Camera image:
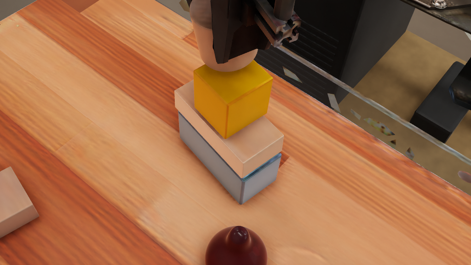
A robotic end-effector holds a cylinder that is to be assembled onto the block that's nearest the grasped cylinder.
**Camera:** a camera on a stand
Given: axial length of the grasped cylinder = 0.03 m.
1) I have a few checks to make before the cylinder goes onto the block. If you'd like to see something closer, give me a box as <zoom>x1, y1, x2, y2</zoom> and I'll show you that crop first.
<zoom>110, 0, 280, 170</zoom>
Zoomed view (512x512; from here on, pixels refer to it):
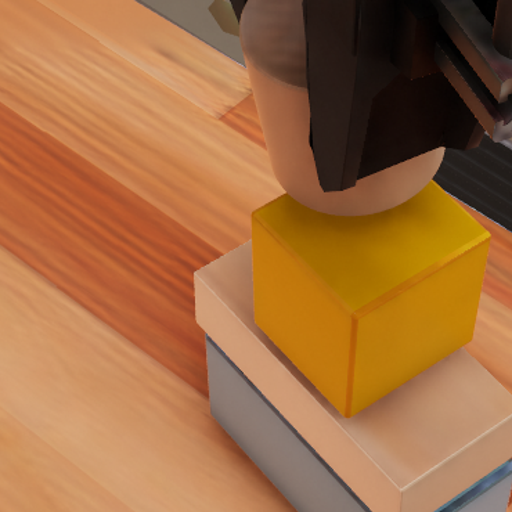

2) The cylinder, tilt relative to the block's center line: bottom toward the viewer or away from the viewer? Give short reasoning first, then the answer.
Bottom at [357, 147]
10 mm back along its center line: [350, 107]
If it were straight, that would be at [360, 103]
The difference has a component of 3.4 px toward the viewer
At about 4.42 px/mm, that's 3.4 / 4.42 = 0.8 mm
Its top leans asin(0.8 / 10) = 5° that way, so its bottom points away from the viewer
Final answer: Away

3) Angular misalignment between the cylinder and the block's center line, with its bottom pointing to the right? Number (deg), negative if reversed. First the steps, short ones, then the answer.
Bottom at [357, 147]
10 mm back along its center line: [350, 107]
If it were straight, that would be at [360, 103]
The difference has a component of 9.1 px to the left
At about 6.24 px/mm, that's 9.1 / 6.24 = 1.5 mm
Its top leans asin(1.5 / 10) = 9° that way, so its bottom points to the right
Final answer: 9

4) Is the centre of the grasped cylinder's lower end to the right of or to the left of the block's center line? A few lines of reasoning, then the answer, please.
Bottom at [357, 147], block at [371, 221]
Gap along the axis ≈ 5.4 mm
Pushed straight on, it lands at [356, 170]
Its miss has a component of 17.3 px to the left
Scale that way ≈ 6.02 px/mm
Offset = 17.3 / 6.02 = 2.9 mm
Final answer: Left

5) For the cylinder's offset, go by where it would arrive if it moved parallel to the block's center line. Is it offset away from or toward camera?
Away

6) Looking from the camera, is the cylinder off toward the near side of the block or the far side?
Far side

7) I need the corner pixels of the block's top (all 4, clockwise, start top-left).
[247, 210], [385, 133], [495, 233], [354, 318]

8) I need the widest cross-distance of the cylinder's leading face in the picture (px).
177 px

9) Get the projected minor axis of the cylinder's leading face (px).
135 px

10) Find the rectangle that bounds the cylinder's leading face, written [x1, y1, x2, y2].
[270, 80, 446, 218]

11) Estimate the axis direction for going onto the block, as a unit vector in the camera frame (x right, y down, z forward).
[-0.05, 0.58, 0.82]

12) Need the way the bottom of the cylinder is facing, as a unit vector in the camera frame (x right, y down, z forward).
[0.10, 0.51, 0.85]

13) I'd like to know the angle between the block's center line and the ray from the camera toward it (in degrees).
42°
